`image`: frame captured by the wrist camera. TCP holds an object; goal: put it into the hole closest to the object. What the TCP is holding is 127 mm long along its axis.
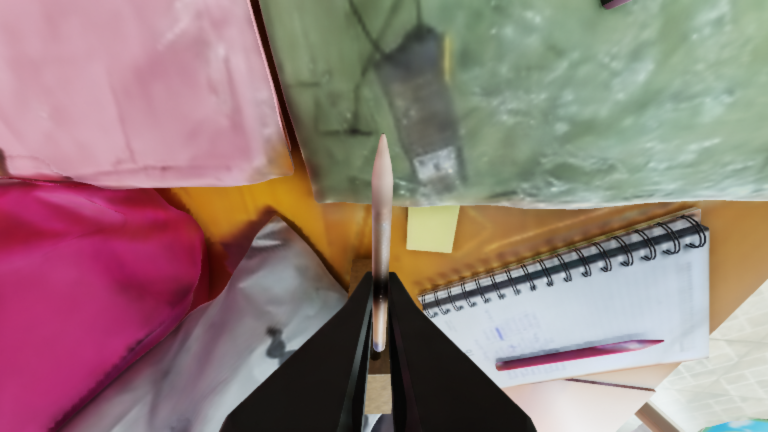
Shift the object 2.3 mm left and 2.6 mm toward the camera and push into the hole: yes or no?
No. Swing the object's back end 6 degrees away from the camera, pivoting on its leading end. Then make that move, and push it straight in.
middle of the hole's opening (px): (375, 353)
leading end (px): (379, 346)
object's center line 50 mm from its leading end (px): (380, 295)
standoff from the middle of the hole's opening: 2.9 mm
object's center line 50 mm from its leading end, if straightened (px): (381, 286)
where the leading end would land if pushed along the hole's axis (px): (378, 349)
